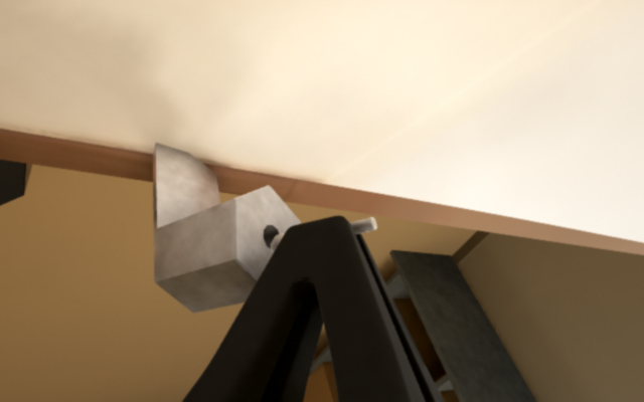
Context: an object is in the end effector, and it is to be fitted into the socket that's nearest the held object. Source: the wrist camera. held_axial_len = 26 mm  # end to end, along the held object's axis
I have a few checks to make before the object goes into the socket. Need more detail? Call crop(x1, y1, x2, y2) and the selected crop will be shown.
crop(220, 170, 410, 360)
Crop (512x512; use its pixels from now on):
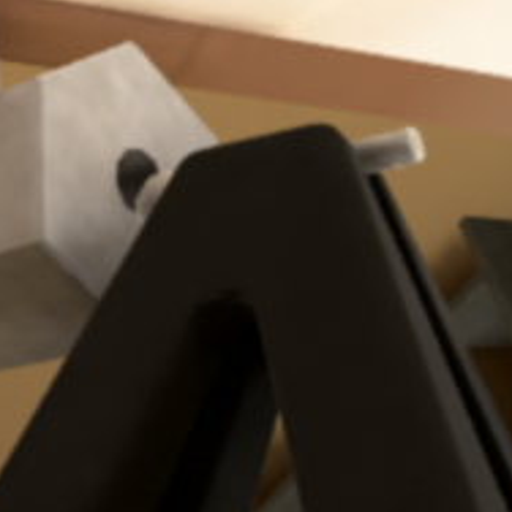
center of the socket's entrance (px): (140,182)
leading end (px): (146,210)
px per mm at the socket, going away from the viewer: 6.8
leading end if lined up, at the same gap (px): (166,174)
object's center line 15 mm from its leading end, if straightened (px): (287,170)
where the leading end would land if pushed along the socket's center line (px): (119,218)
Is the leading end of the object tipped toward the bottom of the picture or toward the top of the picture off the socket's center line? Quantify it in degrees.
2° up
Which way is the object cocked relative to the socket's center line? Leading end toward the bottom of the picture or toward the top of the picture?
up
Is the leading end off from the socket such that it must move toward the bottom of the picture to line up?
no
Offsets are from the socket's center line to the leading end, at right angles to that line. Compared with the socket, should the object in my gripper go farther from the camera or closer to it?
It should go farther from the camera.
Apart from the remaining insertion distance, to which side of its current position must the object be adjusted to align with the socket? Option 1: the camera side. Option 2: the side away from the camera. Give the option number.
2
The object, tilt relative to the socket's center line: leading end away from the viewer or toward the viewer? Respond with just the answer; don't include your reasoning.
toward
